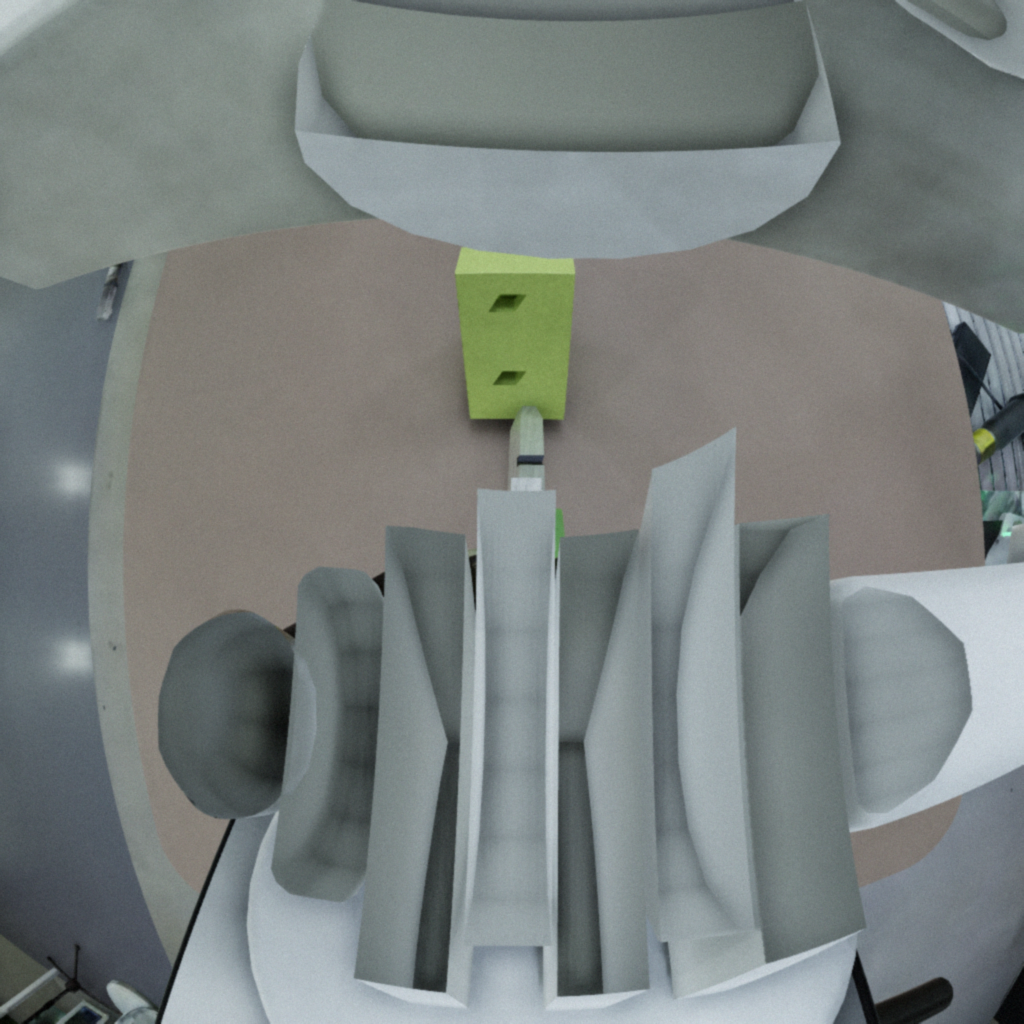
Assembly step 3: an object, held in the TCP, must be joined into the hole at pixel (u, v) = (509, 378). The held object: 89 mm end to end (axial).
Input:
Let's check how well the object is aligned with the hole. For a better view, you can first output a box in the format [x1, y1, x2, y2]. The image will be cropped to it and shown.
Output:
[440, 340, 620, 520]
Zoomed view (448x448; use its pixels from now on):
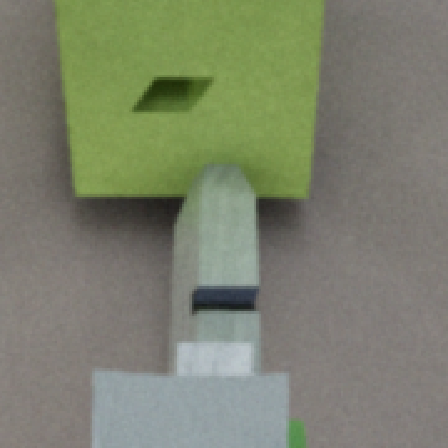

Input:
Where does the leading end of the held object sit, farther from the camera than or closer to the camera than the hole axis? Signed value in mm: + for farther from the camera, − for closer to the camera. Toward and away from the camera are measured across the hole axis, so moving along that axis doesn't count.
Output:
19

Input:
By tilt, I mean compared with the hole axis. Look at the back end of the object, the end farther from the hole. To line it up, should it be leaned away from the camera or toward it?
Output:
Away
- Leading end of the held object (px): (215, 172)
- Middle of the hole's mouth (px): (172, 95)
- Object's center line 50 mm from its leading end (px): (213, 352)
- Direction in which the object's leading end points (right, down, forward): [0.03, -0.75, 0.66]
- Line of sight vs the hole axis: 40°

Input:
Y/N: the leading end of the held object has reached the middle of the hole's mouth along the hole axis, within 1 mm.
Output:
Yes
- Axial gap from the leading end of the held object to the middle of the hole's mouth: 1 mm
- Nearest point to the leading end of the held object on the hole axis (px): (172, 98)
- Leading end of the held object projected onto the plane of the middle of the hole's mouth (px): (215, 169)
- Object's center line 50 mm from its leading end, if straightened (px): (212, 376)
